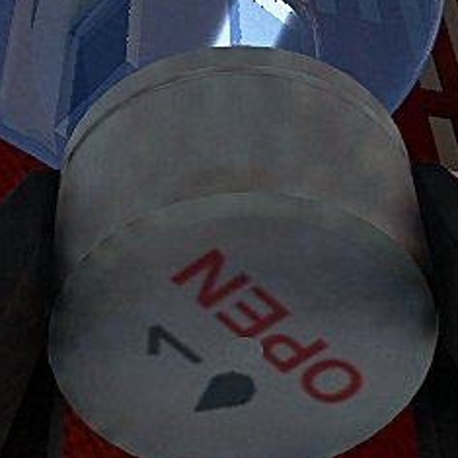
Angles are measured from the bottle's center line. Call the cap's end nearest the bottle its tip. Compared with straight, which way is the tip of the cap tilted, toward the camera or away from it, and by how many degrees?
Away from the camera, 2°
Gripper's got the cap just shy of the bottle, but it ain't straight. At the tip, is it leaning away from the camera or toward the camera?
Away
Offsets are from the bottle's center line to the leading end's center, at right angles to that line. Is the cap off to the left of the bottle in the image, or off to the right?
It's off to the right.
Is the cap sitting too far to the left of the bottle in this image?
No
